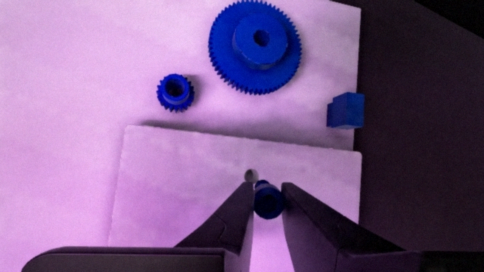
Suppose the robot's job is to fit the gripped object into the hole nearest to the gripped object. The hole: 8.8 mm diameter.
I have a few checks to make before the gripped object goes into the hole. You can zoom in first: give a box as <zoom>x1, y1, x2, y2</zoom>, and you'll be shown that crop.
<zoom>230, 130, 330, 230</zoom>
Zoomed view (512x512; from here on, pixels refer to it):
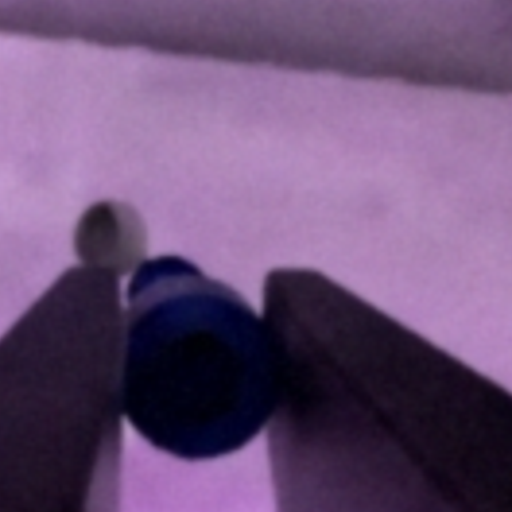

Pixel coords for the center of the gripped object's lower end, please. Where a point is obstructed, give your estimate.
[167, 296]

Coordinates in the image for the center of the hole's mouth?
[112, 238]

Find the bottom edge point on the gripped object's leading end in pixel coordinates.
[167, 339]

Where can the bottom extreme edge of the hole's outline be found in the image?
[112, 277]

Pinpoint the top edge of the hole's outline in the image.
[112, 200]

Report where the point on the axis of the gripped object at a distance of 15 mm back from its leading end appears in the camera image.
[181, 333]

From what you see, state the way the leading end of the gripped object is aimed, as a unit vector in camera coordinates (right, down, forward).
[0.00, -0.01, 1.00]

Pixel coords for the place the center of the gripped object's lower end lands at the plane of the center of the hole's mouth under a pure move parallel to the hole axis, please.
[99, 270]

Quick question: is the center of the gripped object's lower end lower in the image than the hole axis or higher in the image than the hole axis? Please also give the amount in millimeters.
3.7 mm lower

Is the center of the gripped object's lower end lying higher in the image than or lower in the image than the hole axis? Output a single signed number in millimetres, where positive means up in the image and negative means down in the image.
-3.7

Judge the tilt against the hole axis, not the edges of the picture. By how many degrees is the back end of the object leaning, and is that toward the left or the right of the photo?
12°, toward the left.

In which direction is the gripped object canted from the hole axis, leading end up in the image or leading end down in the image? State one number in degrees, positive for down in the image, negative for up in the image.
-6

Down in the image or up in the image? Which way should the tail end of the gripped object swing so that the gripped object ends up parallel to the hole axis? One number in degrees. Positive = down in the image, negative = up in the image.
-6

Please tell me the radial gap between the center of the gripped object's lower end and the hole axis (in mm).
4.0
